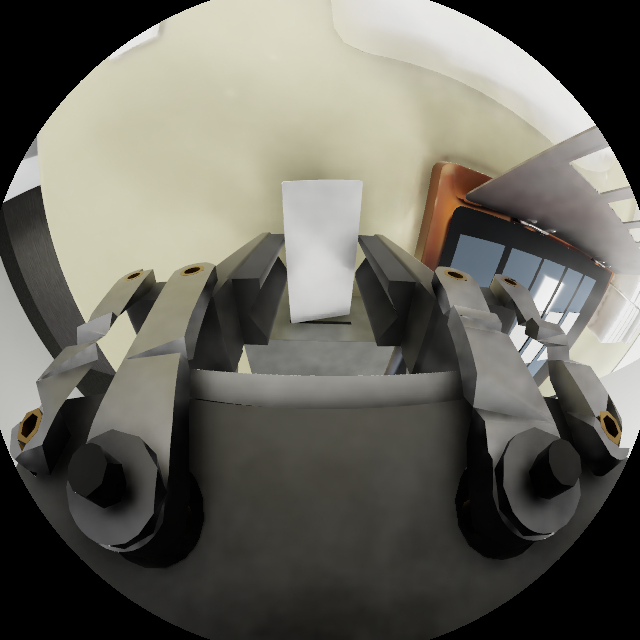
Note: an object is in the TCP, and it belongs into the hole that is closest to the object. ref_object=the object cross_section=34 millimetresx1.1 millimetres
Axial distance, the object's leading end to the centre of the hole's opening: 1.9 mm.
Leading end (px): [320, 318]
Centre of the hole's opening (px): [320, 322]
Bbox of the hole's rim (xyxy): [289, 320, 351, 324]
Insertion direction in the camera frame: [-0.04, 0.77, 0.63]
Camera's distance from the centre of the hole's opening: 13.2 cm
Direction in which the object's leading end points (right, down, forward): [-0.01, 0.75, 0.66]
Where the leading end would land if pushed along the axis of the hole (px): [320, 320]
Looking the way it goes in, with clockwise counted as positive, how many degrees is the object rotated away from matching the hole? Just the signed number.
-14
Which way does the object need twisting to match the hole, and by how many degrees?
Clockwise, 14°
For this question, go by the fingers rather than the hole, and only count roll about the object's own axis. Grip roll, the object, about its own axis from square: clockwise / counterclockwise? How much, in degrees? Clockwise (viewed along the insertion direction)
Counterclockwise, 14 deg
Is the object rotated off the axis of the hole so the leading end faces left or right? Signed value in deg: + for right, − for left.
1
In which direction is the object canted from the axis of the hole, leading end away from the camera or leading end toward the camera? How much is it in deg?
Away, 2 deg
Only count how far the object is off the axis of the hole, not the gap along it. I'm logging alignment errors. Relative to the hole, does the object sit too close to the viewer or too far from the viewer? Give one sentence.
It sits too far from the viewer.
